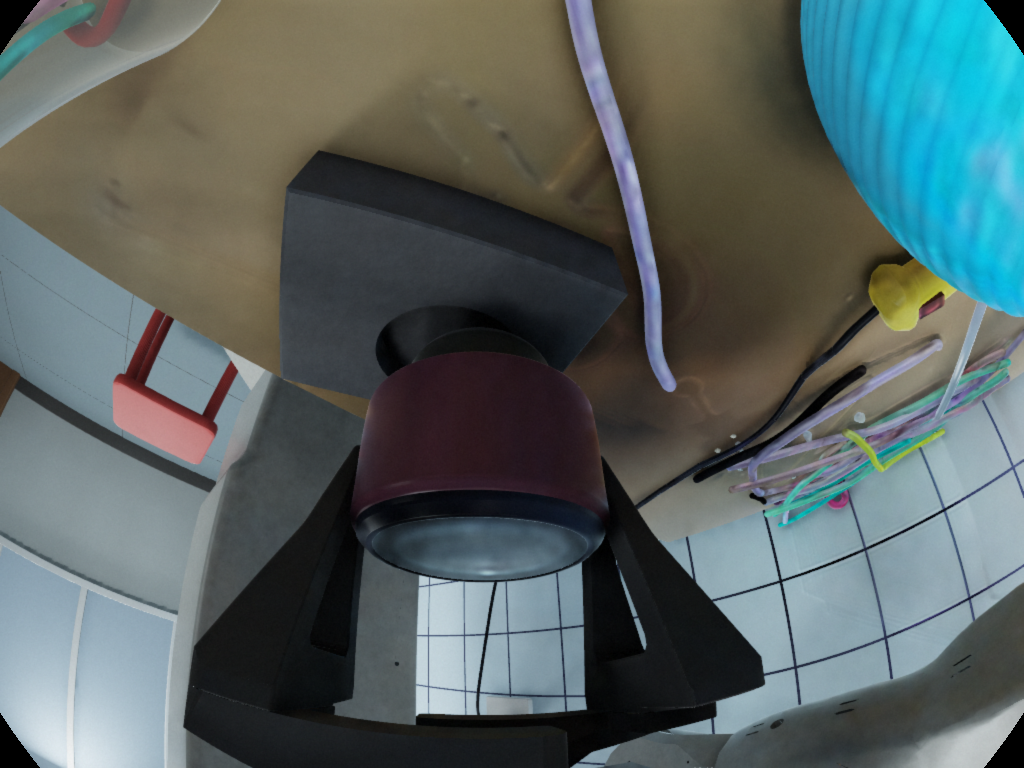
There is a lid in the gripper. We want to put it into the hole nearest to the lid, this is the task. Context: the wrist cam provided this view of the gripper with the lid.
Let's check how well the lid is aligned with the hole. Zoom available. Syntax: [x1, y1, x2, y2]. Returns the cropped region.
[260, 170, 710, 620]
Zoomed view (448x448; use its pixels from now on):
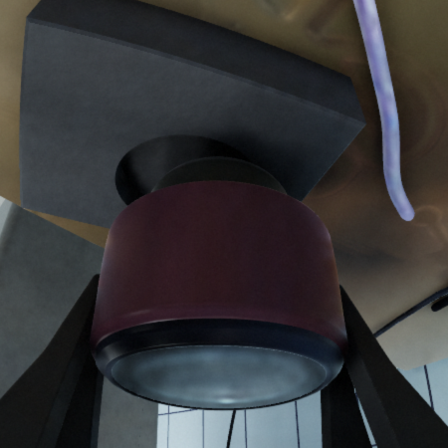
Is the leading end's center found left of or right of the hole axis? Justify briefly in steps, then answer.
Leading end at (219, 203), hole at (187, 188)
Gap along the axis ≈ 1.8 mm
Pushed straight in, it lands at (219, 199)
Its miss has a component of 32.3 px right
Scale that way ≈ 2.86 px/mm
Offset = 32.3 / 2.86 = 11.3 mm
Final answer: right
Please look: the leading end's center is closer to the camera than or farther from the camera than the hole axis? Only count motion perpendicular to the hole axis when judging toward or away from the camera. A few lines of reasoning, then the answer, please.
Leading end at (219, 203), hole at (187, 188)
Gap along the axis ≈ 1.8 mm
Pushed straight in, it lands at (219, 199)
Its miss has a component of 9.0 px farther from the camera
Scale that way ≈ 1.83 px/mm
Offset = 9.0 / 1.83 = 4.9 mm
Final answer: farther
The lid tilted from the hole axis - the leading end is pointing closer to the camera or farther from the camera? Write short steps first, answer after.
Leading end at (219, 203)
50 mm back along its center line: (217, 335)
If it were straight, that would be at (217, 340)
The difference has a component of 4.3 px closer to the camera
At about 1.2 px/mm, that's 4.3 / 1.2 = 3.6 mm
Its tail end leans asin(3.6 / 50) = 4° that way, so its leading end points farther from the camera
Final answer: farther
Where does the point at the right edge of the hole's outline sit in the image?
(261, 193)
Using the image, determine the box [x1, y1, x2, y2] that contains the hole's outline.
[115, 135, 261, 230]
